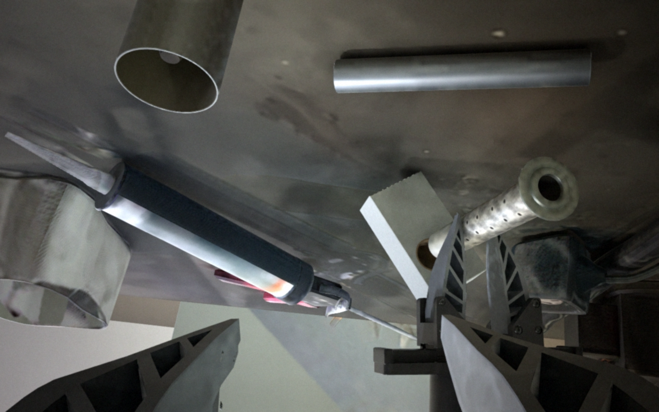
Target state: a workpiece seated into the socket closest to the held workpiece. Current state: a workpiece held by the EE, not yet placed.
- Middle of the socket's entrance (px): [432, 254]

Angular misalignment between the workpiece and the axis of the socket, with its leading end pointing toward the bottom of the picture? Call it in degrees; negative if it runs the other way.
-8.3

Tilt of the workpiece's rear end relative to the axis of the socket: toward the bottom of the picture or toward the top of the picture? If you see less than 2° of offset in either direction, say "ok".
Down
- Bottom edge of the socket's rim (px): [433, 269]
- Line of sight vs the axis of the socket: 29.8°
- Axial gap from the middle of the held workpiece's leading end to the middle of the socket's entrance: 21 mm
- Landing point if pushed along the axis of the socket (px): [432, 254]
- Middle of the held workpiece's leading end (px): [442, 245]
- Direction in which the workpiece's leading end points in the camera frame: [-0.24, 0.27, 0.93]
